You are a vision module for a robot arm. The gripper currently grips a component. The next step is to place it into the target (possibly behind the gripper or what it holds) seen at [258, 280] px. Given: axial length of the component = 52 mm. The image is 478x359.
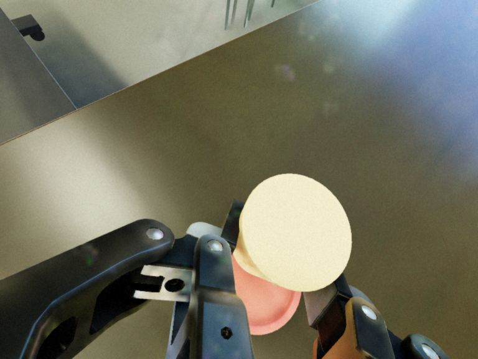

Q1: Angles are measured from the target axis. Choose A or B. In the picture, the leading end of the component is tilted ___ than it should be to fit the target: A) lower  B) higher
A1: A
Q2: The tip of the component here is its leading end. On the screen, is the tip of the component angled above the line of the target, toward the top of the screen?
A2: No
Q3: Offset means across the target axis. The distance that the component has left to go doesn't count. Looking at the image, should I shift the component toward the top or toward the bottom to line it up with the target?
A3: Shift it toward the bottom of the image.
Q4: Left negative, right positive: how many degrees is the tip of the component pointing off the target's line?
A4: -2°
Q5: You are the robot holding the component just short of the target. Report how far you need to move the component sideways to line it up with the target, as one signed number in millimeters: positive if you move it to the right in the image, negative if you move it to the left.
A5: -1.7 mm
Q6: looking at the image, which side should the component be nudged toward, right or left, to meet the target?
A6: left
